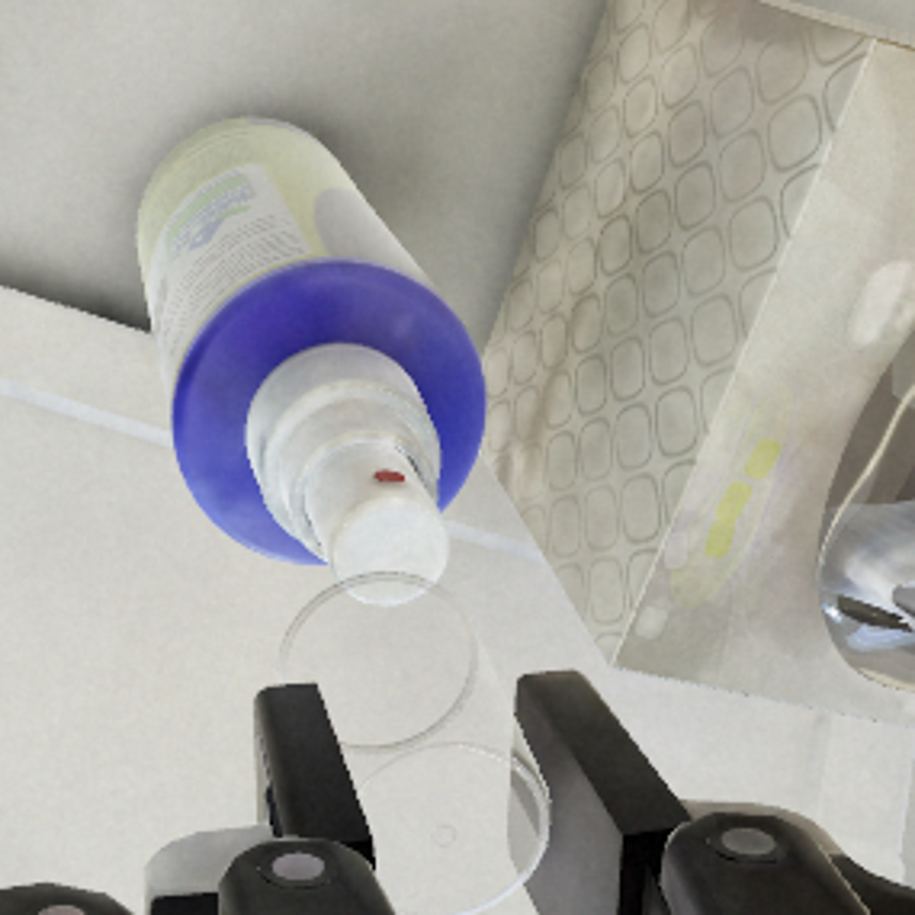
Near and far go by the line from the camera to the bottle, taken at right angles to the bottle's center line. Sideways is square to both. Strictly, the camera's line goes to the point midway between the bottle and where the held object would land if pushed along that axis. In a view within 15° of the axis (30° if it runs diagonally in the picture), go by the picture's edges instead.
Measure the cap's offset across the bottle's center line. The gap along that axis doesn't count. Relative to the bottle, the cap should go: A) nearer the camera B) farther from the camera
B
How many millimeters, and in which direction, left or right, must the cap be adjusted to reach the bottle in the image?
6.6 mm, right
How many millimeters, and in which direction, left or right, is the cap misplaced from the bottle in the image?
6.6 mm, left
